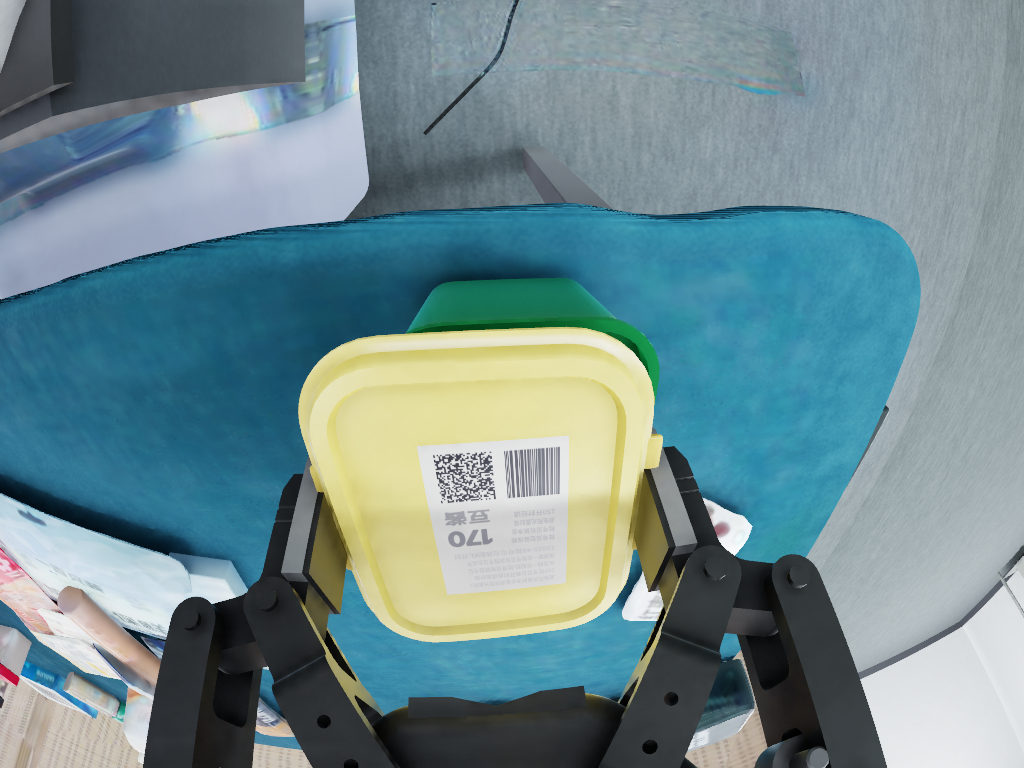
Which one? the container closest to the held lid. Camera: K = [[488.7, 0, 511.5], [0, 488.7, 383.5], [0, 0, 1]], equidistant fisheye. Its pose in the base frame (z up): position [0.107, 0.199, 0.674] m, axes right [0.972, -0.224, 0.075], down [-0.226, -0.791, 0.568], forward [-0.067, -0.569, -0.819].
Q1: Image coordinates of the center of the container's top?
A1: (523, 467)

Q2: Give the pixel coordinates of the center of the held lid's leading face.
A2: (488, 519)

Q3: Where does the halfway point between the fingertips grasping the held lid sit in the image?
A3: (482, 457)

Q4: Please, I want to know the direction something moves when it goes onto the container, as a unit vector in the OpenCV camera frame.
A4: [-0.08, -0.57, 0.82]

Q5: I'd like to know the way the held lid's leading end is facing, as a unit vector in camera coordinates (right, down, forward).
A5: [-0.07, -0.46, 0.89]

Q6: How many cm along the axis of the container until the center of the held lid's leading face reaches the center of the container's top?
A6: 2.37 cm

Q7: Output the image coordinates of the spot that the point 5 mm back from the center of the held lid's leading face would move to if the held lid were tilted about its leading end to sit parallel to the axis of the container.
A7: (489, 535)

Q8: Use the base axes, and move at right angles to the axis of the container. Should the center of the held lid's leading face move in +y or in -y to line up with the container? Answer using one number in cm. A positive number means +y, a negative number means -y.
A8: -0.83

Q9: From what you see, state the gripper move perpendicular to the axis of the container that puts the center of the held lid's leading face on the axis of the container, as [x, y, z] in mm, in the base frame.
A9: [9.1, -8.3, 0.0]

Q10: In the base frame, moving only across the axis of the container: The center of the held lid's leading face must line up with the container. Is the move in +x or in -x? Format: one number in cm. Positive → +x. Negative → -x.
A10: 0.91

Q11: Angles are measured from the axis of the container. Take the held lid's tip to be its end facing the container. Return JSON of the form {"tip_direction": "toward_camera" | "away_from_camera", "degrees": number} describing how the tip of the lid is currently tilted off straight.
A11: {"tip_direction": "away_from_camera", "degrees": 7}

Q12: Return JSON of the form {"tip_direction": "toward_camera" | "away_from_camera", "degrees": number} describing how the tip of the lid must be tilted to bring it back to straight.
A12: {"tip_direction": "toward_camera", "degrees": 7}

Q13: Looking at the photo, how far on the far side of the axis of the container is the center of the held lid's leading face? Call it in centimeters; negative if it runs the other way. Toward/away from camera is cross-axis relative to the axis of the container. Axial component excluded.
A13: -0.66

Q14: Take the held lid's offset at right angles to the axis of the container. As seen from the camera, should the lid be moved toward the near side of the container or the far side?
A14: far

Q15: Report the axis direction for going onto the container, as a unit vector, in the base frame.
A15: [0.00, 0.00, -1.00]
